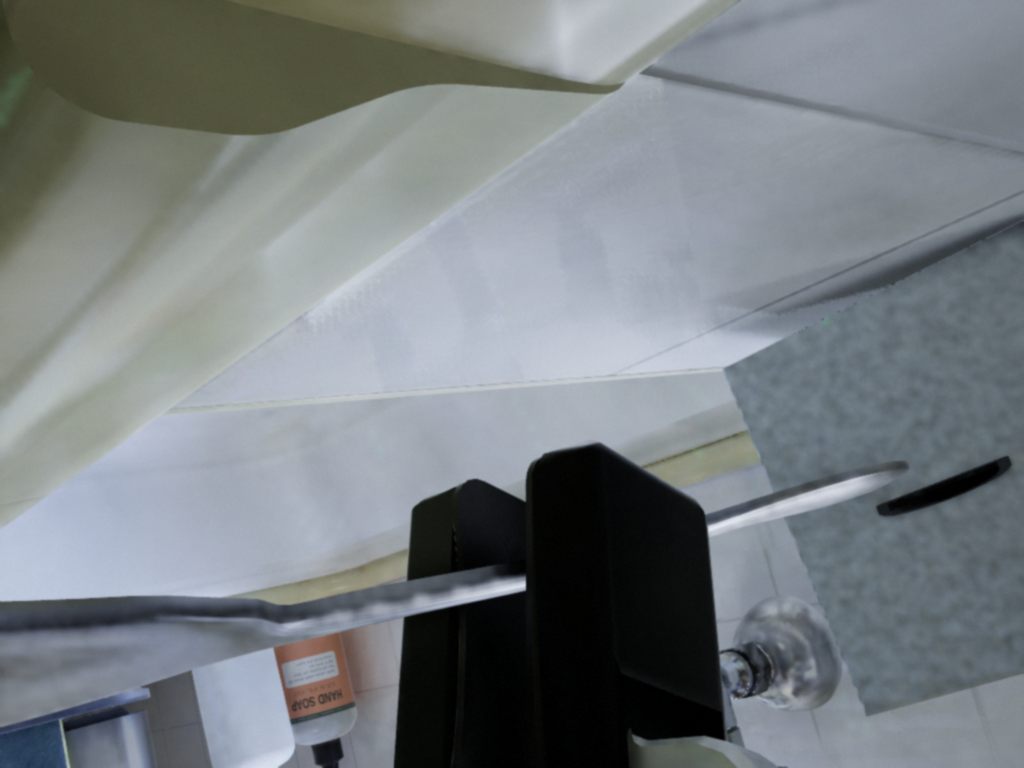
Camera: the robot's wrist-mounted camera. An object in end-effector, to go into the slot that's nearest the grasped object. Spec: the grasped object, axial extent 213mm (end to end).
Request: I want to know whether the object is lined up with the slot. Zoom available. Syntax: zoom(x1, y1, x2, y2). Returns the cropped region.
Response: zoom(494, 150, 1024, 680)
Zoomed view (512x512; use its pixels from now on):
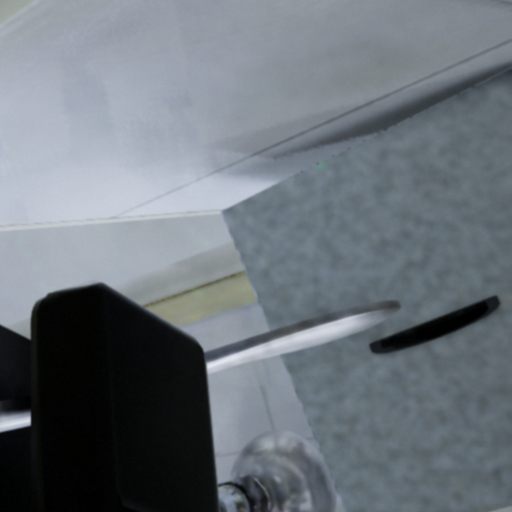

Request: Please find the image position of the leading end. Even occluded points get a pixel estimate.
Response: (364, 325)

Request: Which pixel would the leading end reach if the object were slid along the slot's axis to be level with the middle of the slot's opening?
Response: (415, 314)

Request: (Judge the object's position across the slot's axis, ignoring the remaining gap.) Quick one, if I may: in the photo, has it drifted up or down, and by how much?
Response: Up, 2.8 mm

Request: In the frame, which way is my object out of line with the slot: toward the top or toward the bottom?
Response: top

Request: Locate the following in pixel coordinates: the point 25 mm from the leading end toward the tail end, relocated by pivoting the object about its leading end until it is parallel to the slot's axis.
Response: (313, 335)

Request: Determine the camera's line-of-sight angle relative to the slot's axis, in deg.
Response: 15

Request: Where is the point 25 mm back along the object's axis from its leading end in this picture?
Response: (311, 333)

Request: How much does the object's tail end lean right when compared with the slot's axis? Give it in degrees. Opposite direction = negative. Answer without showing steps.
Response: -1

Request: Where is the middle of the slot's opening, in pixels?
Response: (434, 329)

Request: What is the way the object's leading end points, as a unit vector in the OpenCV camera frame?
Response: [0.59, 0.02, 0.81]

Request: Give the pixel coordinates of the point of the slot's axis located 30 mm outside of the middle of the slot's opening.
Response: (389, 341)

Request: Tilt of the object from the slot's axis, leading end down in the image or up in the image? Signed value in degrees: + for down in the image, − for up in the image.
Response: +1

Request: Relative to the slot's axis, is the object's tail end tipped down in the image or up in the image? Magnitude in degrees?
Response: 1° up
